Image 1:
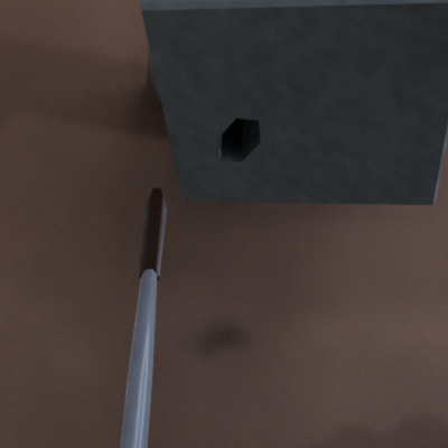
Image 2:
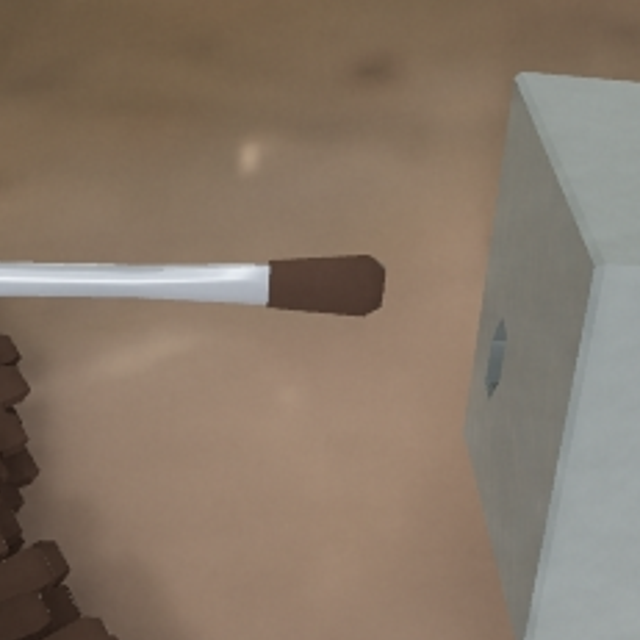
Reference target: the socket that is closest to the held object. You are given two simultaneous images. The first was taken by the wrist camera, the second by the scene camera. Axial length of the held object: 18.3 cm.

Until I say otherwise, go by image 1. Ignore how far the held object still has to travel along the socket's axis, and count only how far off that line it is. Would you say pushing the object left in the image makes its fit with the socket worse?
Yes
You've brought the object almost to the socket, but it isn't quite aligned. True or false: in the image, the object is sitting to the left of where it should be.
True
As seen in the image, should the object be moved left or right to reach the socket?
Right
